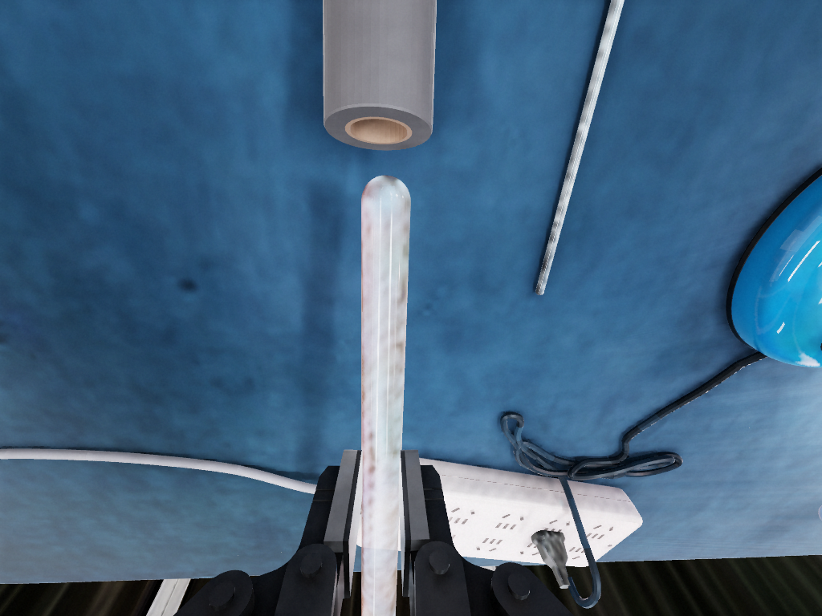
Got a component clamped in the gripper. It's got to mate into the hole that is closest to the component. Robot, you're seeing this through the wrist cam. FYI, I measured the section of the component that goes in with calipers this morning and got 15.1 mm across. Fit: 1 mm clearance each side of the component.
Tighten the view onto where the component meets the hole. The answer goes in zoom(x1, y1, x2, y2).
zoom(270, 80, 550, 360)
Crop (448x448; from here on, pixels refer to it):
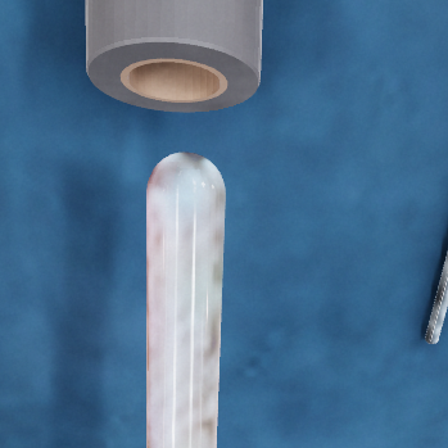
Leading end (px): [187, 152]
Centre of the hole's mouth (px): [174, 82]
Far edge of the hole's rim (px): [174, 99]
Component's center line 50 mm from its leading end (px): [182, 402]
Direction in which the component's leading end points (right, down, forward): [0.04, -0.96, -0.26]
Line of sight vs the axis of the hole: 69°
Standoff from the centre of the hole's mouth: 12.3 mm
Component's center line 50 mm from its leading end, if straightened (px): [182, 411]
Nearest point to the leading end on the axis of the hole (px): [173, 151]
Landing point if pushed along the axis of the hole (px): [188, 83]
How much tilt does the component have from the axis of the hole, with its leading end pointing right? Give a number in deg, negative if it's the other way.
0
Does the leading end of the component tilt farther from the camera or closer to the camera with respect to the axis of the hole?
Closer
